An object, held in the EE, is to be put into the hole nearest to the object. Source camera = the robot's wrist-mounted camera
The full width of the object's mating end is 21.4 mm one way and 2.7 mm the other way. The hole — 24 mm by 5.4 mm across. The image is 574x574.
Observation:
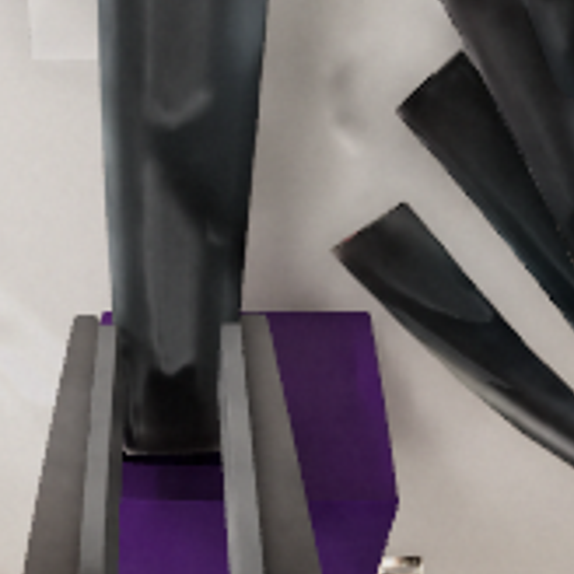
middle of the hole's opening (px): (175, 454)
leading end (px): (175, 448)
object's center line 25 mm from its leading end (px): (176, 364)
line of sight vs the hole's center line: 37 deg
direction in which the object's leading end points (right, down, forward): [-0.06, 0.73, 0.68]
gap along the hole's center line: 1.4 mm
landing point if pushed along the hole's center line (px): (176, 452)

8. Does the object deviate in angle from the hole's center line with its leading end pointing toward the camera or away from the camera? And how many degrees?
1 deg away

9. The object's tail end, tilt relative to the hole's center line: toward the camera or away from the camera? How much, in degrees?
1 deg toward

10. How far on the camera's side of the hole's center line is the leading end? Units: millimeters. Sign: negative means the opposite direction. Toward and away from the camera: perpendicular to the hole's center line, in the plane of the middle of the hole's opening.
-0.5

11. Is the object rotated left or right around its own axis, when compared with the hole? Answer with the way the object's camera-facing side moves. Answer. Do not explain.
right

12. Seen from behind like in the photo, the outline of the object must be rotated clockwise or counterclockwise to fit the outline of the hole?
clockwise
